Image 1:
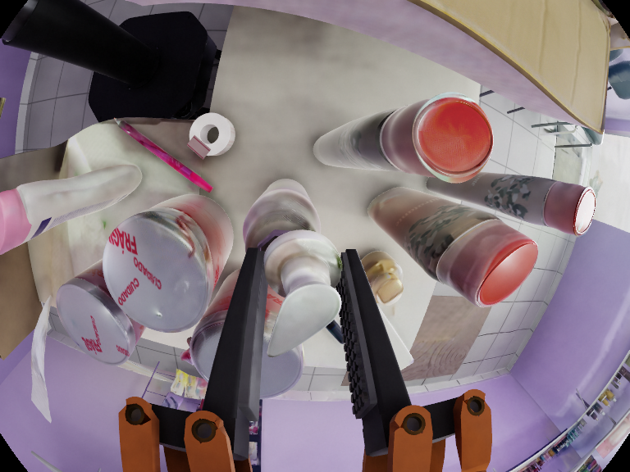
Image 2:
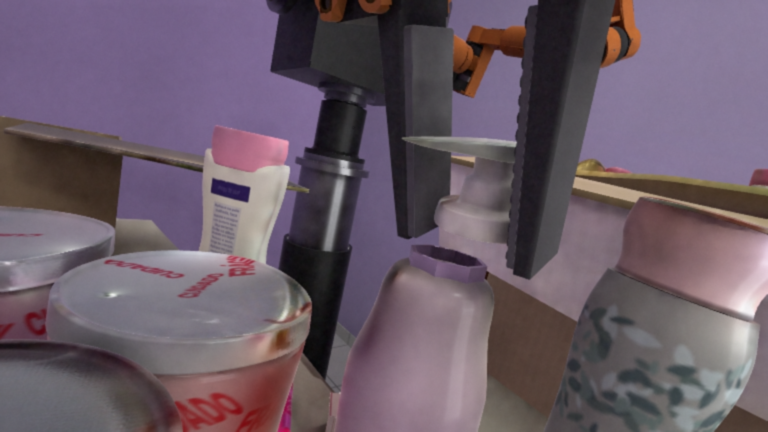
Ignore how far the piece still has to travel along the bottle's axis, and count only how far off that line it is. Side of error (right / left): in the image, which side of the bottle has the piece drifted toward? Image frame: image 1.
Right
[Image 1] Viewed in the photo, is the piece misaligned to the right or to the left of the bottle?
Right
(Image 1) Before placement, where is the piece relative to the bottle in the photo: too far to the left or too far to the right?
It's too far to the right.
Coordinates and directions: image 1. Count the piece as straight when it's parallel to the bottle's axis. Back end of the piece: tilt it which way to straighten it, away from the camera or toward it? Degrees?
Toward the camera, 11°
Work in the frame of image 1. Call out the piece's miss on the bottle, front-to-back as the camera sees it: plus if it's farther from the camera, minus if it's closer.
-2.9 mm
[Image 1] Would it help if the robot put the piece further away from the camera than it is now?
Yes
